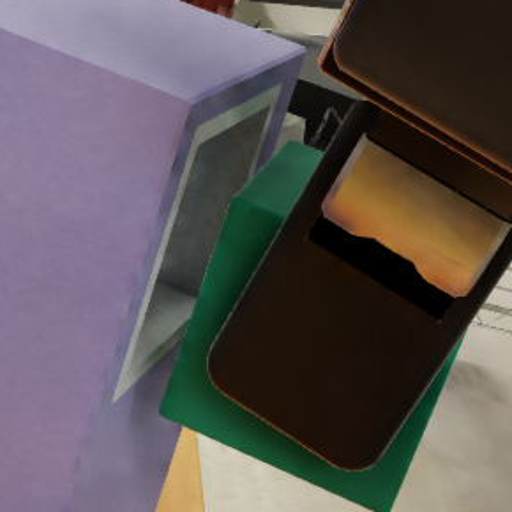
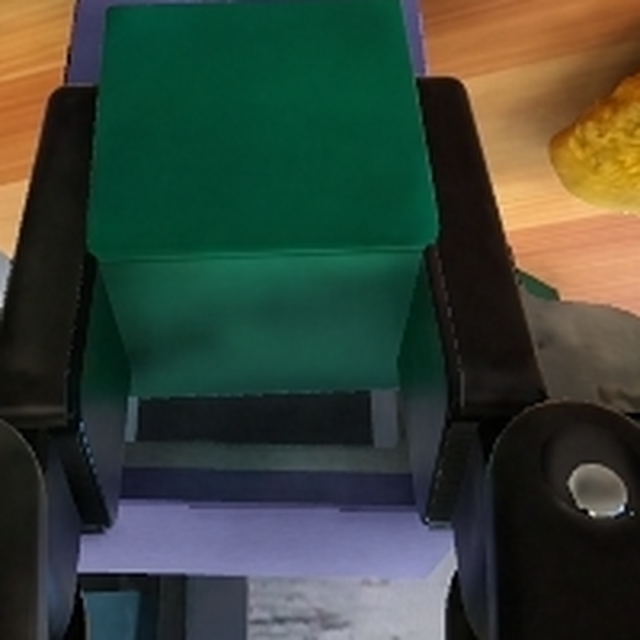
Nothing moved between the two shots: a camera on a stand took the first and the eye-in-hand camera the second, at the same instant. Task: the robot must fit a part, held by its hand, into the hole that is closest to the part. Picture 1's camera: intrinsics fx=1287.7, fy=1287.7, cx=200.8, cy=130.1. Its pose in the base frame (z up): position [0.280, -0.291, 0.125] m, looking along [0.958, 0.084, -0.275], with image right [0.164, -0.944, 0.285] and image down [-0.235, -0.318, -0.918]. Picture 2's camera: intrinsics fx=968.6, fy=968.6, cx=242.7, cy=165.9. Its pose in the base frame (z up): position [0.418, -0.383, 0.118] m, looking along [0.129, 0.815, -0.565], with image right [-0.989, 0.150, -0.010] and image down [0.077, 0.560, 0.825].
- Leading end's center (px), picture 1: (225, 268)
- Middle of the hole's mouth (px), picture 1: (202, 232)
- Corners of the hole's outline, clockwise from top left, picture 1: (198, 145), (271, 104), (206, 302), (125, 377)
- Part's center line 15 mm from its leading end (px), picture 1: (337, 315)
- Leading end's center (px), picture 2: (262, 274)
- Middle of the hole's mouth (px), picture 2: (260, 316)
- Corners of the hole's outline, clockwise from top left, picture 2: (140, 203), (381, 209), (399, 447), (119, 441)
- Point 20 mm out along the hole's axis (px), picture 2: (268, 227)
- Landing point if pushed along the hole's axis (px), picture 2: (261, 291)
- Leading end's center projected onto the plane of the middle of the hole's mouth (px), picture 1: (195, 255)
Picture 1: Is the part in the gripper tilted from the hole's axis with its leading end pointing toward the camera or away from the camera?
Toward
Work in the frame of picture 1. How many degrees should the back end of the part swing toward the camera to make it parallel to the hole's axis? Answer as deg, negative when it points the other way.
+4
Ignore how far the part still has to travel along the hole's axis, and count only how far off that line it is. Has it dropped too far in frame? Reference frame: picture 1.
Yes
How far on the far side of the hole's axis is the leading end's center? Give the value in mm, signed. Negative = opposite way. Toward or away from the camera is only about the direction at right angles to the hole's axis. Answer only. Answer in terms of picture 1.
+1.1
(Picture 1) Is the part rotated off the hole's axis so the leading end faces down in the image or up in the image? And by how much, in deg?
0°
